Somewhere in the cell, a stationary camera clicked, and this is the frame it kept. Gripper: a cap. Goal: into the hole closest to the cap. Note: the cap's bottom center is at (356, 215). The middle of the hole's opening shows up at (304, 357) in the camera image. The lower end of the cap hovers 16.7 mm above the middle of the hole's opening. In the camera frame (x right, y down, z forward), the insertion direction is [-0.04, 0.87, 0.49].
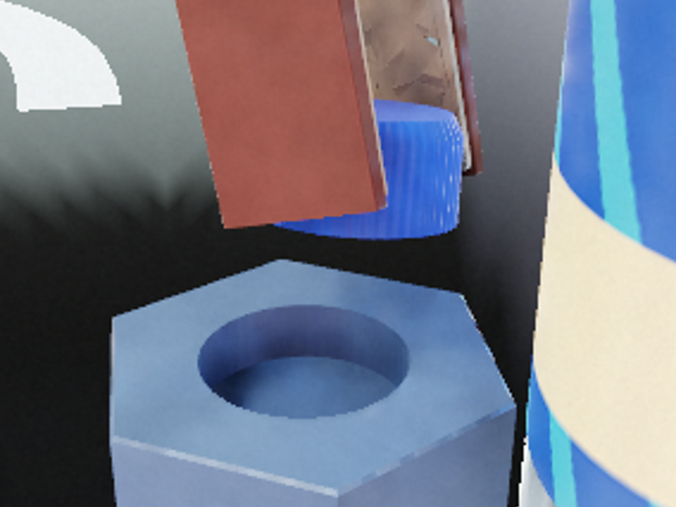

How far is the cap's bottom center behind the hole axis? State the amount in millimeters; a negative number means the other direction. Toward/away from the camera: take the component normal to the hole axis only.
13.4
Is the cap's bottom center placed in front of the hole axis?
no
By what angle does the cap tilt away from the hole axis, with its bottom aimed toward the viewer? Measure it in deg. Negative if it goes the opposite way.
14
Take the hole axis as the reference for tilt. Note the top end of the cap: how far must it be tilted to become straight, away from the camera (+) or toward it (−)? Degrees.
-14°
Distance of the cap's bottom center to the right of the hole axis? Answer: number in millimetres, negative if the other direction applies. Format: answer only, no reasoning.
7.5
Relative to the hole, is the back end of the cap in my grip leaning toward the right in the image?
Yes
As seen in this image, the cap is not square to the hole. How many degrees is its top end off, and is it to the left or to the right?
2 degrees, to the right
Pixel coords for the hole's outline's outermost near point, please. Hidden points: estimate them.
(302, 418)
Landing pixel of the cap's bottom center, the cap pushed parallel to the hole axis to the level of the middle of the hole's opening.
(354, 312)
